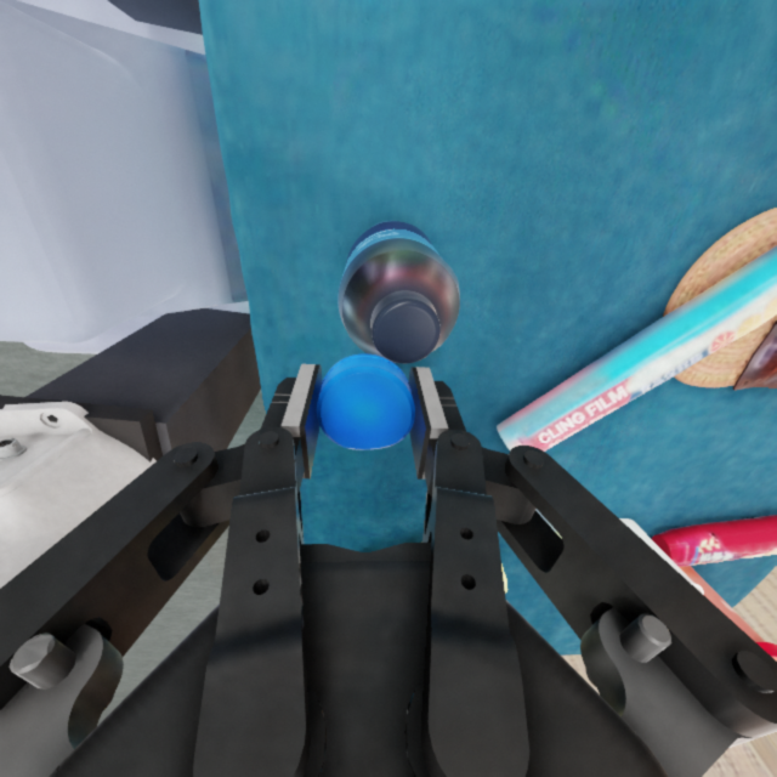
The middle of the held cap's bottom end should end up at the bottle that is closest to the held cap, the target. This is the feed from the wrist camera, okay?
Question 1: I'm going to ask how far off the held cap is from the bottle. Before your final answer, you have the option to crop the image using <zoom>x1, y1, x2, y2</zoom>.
<zoom>240, 260, 460, 480</zoom>
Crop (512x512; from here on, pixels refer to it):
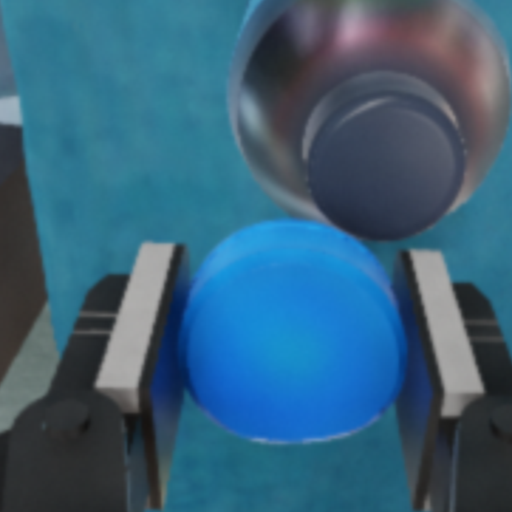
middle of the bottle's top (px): [387, 174]
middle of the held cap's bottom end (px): [292, 319]
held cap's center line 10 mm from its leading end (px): [291, 346]
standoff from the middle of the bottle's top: 17.5 mm
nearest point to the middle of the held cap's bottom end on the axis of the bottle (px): [397, 216]
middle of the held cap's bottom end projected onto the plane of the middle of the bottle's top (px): [293, 269]
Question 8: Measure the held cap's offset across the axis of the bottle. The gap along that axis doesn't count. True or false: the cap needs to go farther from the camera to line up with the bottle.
False
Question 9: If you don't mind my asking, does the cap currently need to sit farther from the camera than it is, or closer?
closer
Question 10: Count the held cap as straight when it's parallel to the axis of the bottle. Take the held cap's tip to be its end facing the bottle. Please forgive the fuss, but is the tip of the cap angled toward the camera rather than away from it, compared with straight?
No
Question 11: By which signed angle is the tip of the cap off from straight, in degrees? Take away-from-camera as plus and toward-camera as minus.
+8°
